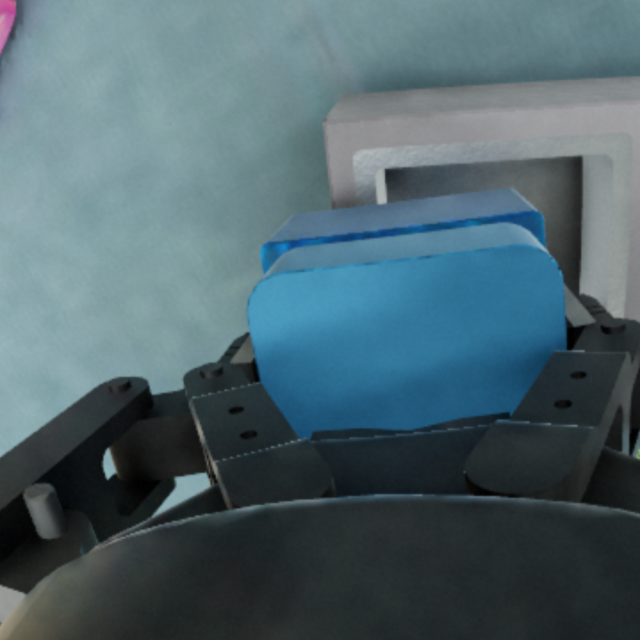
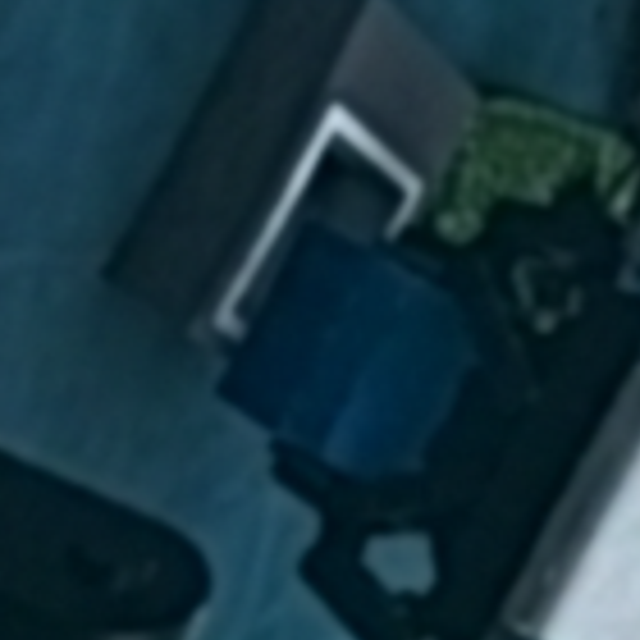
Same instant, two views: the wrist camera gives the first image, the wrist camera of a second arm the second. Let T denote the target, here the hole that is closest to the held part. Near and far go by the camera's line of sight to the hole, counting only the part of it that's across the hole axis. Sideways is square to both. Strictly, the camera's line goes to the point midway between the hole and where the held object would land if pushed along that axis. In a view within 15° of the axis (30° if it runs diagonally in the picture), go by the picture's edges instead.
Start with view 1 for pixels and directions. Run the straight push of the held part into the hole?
Not yet. Tilt the held part's back end 8° to the far side, pivoting on its leading end. Roll it 3° clockwise, as seen from its back end. Move the held part 25.2 mm right and 4.0 mm to the near side. Then push it straight in.
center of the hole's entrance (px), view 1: [499, 272]
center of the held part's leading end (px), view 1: [415, 308]
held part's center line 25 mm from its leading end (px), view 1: [415, 341]
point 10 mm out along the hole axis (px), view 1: [503, 287]
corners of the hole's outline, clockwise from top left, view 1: [374, 169], [613, 153], [602, 359], [392, 374]
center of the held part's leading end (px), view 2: [307, 331]
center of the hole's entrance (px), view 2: [324, 251]
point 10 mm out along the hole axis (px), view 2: [343, 262]
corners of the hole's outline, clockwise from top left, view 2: [333, 125], [409, 193], [311, 368], [229, 312]
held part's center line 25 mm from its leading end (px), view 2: [351, 356]
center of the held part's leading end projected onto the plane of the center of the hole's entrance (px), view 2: [293, 322]
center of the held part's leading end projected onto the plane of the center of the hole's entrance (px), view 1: [415, 295]
